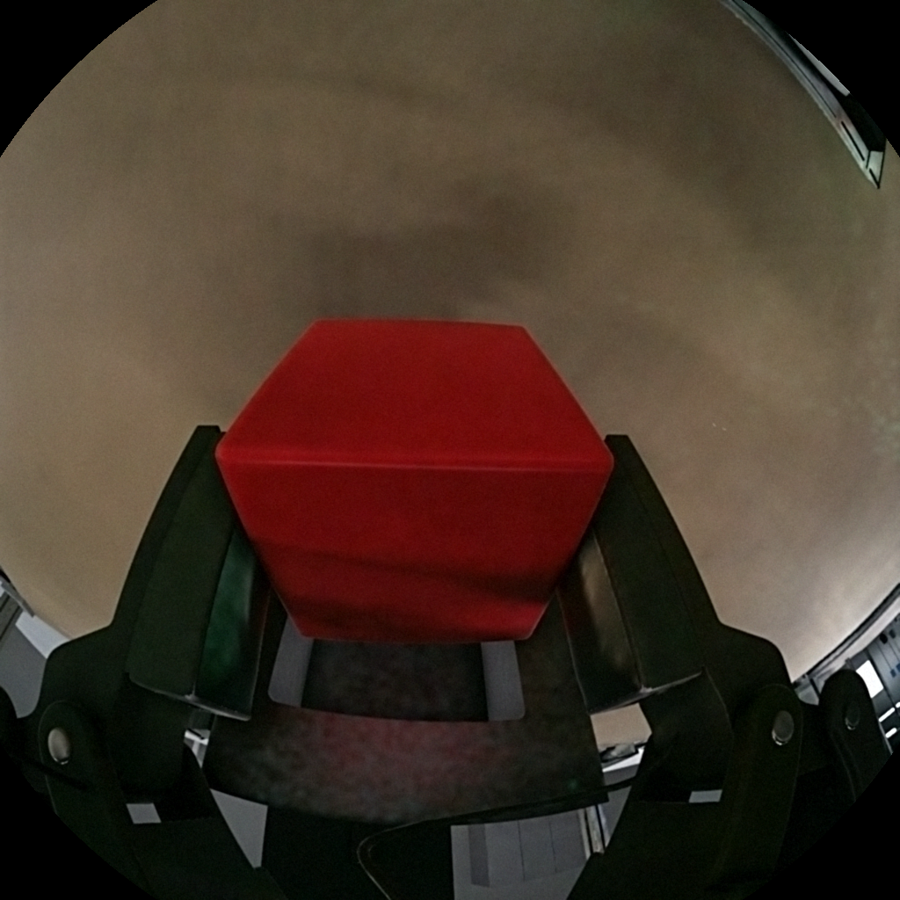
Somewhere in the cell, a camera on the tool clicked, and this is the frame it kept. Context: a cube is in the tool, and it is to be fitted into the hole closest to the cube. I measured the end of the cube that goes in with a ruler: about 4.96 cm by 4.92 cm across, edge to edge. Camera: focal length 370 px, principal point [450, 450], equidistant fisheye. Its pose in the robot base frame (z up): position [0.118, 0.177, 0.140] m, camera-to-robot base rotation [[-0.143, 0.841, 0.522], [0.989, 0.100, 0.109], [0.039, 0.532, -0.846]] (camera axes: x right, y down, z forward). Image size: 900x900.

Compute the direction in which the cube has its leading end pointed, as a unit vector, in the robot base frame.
[0.99, 0.08, -0.08]
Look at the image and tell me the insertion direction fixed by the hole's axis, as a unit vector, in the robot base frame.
[1.00, 0.00, 0.00]
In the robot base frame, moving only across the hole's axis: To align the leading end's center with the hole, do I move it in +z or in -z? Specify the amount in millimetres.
+z, 14.3 mm
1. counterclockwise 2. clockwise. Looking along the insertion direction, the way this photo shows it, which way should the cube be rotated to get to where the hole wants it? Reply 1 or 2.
2
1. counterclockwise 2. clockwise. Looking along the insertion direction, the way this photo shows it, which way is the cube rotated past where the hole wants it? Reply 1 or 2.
1
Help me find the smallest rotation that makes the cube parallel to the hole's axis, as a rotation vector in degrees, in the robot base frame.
[0, -5, -5]
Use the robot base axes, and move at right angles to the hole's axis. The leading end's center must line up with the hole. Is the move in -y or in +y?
-y
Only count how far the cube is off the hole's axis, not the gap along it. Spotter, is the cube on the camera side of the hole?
No
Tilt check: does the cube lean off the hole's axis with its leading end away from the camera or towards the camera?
Away
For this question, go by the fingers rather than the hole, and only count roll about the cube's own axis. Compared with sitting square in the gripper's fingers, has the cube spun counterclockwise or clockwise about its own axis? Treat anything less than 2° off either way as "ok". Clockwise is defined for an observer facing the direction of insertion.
ok
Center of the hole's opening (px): [401, 613]
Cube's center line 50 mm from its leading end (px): [416, 360]
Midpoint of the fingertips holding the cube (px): [414, 450]
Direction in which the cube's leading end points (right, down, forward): [-0.07, 0.80, 0.60]
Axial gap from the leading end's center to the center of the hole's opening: 4.9 mm
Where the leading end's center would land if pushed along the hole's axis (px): [413, 567]
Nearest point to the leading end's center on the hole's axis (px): [402, 601]
